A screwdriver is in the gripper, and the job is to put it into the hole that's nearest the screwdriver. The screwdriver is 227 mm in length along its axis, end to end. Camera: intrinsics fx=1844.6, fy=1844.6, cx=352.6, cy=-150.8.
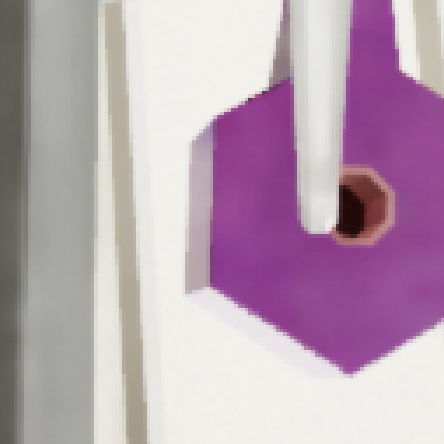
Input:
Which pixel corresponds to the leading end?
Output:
(318, 218)
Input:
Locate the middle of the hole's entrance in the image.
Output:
(354, 205)
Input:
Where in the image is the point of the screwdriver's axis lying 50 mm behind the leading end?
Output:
(309, 106)
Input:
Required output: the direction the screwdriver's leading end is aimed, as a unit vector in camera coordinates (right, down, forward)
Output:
[0.00, 0.43, 0.90]
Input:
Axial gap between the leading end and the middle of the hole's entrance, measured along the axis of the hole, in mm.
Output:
Unclear from nearly end-on: about 0 to 28 mm. A look from the side would help.
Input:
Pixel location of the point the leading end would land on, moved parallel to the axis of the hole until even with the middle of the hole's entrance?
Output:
(303, 225)
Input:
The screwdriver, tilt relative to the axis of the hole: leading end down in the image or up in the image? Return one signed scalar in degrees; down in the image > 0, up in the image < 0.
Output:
+9
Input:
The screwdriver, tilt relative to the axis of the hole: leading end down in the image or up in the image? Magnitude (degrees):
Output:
down, 9°
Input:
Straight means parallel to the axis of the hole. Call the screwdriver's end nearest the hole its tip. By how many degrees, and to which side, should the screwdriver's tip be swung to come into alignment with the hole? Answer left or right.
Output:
11 degrees, left
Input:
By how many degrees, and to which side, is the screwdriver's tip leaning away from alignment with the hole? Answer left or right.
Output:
11 degrees, right
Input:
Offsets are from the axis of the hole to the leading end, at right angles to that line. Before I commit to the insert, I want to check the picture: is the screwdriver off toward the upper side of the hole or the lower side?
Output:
It's off toward the lower side in the picture.
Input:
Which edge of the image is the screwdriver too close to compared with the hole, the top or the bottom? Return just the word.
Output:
bottom
